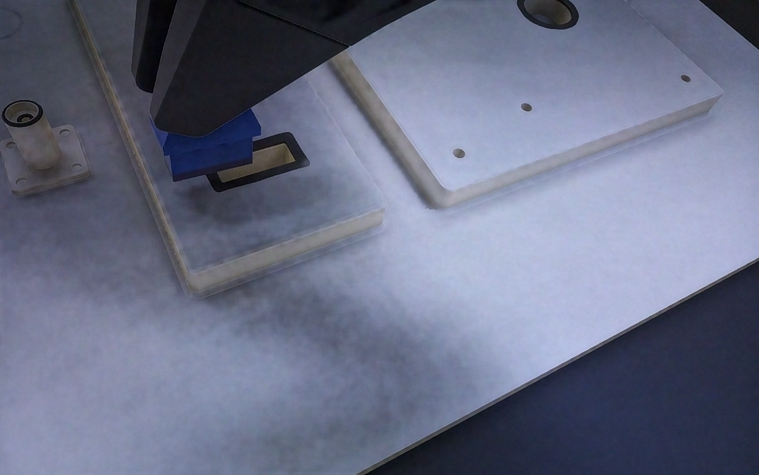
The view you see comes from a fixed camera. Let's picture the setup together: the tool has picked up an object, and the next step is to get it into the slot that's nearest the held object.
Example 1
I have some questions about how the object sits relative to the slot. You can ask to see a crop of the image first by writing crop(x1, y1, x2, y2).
crop(50, 50, 330, 330)
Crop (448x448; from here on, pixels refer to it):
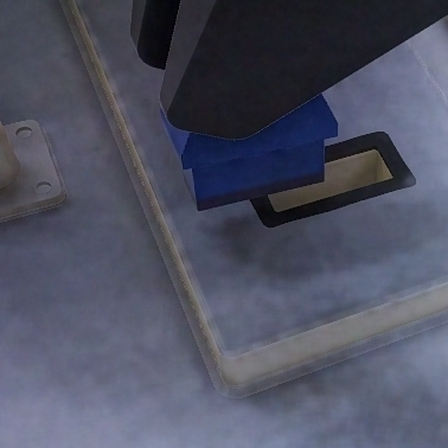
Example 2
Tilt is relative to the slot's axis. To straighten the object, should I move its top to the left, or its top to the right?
Top to the left
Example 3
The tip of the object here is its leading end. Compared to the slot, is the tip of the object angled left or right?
Left.
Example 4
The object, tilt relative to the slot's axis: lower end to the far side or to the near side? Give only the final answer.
near side
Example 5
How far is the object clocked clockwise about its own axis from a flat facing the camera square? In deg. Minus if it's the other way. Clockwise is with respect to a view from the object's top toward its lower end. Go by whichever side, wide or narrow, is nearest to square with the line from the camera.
-16
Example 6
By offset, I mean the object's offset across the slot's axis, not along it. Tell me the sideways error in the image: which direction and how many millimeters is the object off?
Left, 11 mm
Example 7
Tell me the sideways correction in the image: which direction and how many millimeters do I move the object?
Right, 11 mm
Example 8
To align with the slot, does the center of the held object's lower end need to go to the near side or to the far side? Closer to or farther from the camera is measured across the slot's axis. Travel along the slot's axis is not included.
far side
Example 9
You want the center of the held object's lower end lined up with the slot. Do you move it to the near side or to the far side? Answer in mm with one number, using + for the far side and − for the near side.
5
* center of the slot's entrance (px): (327, 177)
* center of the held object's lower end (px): (255, 180)
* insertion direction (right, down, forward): [-0.15, 0.55, 0.82]
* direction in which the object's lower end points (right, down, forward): [-0.17, 0.63, 0.75]
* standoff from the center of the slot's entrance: 6 mm
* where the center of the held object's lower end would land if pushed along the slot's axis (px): (259, 205)
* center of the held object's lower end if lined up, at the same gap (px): (326, 152)
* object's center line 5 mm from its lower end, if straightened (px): (252, 157)
